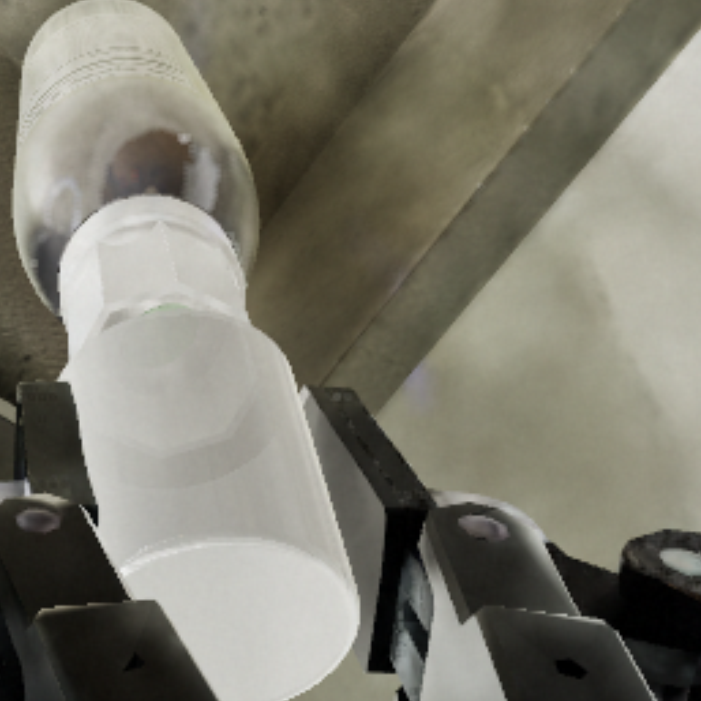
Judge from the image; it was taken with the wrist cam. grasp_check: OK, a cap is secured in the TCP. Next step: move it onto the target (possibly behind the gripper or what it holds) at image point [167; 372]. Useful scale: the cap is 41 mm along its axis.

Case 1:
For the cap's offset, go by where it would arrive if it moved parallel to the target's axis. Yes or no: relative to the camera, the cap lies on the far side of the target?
Yes
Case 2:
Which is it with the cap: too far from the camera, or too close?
Too far from the camera, 1.6 mm.
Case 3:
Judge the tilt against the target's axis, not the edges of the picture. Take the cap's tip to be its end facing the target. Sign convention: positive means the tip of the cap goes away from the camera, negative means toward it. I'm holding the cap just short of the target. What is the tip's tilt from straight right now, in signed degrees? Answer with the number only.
-13
